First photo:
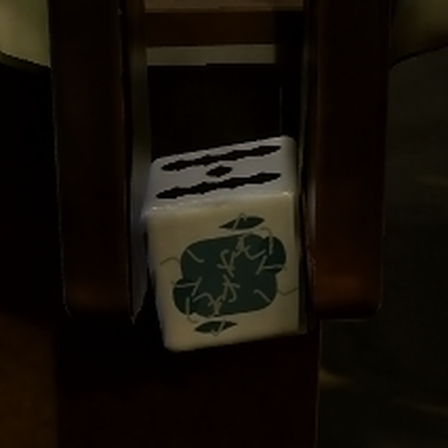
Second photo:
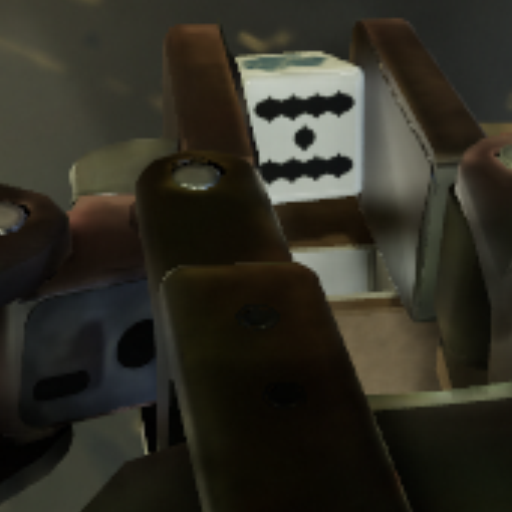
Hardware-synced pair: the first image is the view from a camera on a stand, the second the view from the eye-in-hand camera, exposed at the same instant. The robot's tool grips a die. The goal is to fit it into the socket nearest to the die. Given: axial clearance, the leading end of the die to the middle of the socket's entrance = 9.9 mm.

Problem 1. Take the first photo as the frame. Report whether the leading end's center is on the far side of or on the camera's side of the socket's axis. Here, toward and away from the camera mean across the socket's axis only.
Far side

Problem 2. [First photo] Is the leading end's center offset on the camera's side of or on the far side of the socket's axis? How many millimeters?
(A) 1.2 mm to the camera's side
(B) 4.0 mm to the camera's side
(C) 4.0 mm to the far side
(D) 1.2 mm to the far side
C

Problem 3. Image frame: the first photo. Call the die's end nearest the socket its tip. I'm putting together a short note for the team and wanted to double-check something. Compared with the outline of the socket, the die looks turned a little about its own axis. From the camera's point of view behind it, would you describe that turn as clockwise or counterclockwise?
Counterclockwise

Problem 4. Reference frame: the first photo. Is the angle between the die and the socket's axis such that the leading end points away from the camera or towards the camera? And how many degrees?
Away, 0.3°

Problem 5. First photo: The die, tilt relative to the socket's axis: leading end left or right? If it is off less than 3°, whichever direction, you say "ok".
ok

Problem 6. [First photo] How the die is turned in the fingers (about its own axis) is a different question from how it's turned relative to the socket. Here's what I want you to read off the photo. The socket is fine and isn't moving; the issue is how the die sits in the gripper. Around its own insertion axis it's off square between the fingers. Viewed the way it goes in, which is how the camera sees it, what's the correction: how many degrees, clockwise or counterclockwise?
7.9 degrees clockwise

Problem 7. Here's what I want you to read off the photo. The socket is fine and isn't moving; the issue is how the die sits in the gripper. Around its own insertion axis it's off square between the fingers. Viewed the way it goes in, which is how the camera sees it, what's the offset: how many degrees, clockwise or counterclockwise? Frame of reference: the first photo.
7.9 degrees counterclockwise
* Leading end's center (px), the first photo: [232, 213]
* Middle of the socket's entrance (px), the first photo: [200, 142]
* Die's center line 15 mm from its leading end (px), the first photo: [230, 273]
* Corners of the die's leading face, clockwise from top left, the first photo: [148, 153], [295, 130], [315, 271], [173, 290]
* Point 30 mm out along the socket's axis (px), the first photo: [187, 256]
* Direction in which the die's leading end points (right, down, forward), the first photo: [0.14, -0.48, 0.86]
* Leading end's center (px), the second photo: [283, 187]
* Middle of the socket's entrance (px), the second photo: [319, 272]
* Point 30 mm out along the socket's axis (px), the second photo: [321, 29]
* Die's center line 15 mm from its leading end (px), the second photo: [283, 68]
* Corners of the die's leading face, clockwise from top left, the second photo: [206, 178], [322, 168], [366, 197], [240, 209]
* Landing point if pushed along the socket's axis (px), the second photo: [283, 264]
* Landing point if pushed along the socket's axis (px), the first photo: [234, 178]
